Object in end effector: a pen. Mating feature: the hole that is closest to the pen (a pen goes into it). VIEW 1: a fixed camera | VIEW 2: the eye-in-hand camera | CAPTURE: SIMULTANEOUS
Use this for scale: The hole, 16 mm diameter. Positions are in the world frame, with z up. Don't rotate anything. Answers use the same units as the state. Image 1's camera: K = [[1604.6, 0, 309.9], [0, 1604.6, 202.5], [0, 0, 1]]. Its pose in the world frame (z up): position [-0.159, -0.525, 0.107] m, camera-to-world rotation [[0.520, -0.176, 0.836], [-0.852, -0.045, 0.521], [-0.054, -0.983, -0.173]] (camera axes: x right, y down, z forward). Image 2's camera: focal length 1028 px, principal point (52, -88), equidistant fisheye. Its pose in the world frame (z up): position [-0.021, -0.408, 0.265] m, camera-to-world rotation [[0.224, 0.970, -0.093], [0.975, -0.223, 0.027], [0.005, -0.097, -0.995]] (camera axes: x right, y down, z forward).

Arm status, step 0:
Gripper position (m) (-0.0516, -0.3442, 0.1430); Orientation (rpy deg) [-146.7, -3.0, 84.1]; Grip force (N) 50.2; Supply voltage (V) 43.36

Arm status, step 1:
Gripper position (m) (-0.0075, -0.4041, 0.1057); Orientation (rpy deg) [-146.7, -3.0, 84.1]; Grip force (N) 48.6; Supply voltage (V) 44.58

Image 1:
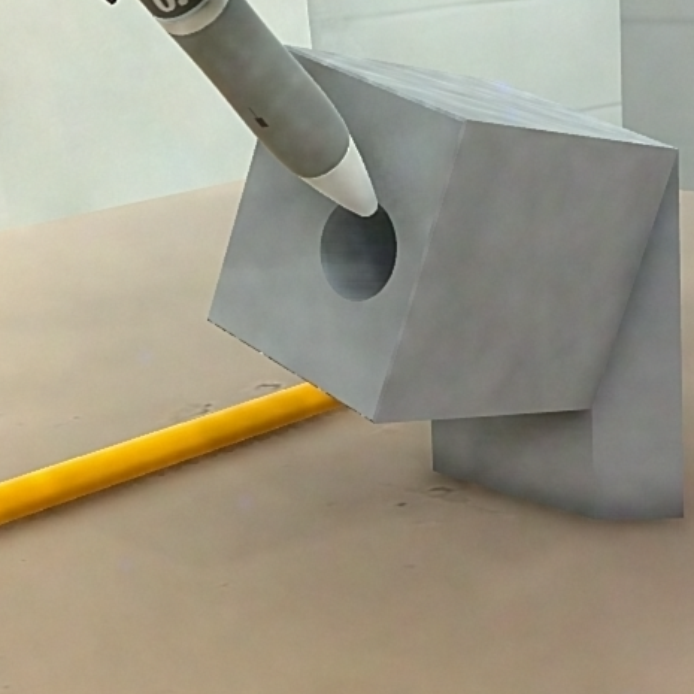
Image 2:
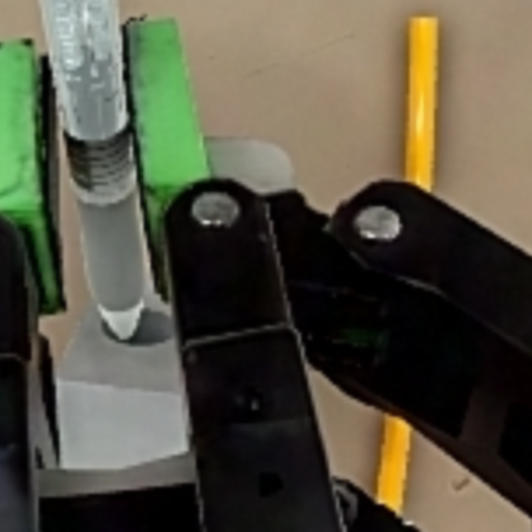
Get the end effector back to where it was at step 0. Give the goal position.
(-0.0516, -0.3442, 0.1430)
